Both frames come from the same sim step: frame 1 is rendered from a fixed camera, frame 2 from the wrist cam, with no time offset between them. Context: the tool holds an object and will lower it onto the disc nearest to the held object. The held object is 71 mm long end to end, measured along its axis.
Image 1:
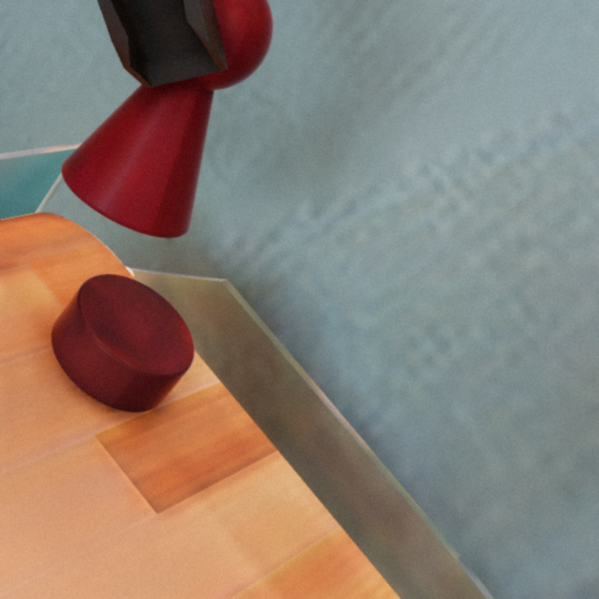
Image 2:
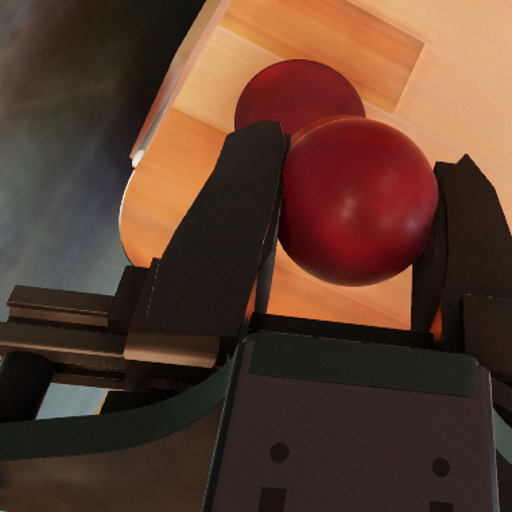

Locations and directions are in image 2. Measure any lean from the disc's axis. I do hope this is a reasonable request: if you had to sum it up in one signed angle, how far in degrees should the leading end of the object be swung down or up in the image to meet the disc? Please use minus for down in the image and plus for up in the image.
-9°
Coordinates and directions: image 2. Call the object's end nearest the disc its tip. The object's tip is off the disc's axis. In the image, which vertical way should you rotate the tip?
Down
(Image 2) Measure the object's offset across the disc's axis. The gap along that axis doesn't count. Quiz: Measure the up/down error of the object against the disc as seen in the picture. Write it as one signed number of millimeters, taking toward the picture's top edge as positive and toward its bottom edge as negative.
-24.7 mm
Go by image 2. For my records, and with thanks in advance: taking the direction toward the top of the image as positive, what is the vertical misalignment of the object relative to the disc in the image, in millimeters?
-24.7 mm
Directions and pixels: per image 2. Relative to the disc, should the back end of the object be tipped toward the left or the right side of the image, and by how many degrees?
Toward the right side, 10 degrees
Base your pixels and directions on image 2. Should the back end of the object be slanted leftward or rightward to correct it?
It should be slanted rightward.
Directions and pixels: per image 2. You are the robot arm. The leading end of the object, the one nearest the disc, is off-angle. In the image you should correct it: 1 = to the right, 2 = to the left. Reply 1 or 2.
2
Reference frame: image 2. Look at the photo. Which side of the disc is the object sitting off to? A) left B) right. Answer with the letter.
B
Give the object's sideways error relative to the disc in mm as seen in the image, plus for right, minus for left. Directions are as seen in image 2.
+6.0 mm
